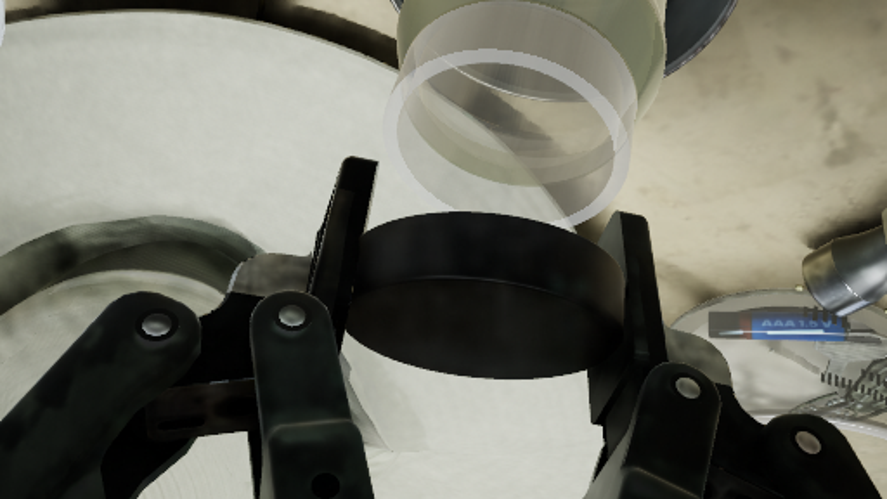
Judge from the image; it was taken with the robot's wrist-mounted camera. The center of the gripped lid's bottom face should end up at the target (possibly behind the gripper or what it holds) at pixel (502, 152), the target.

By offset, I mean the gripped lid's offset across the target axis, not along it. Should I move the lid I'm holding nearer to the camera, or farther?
I should move it nearer.
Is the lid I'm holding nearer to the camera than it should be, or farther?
It's farther than it should be.
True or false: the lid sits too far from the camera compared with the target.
True
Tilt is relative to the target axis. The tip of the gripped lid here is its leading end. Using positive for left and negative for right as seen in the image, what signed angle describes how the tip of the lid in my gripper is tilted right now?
9°
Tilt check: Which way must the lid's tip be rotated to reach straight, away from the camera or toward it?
The tip must be rotated 11° away from the camera.
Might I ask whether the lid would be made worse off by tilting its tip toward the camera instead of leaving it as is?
Yes
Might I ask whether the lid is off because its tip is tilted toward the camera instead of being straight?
Yes
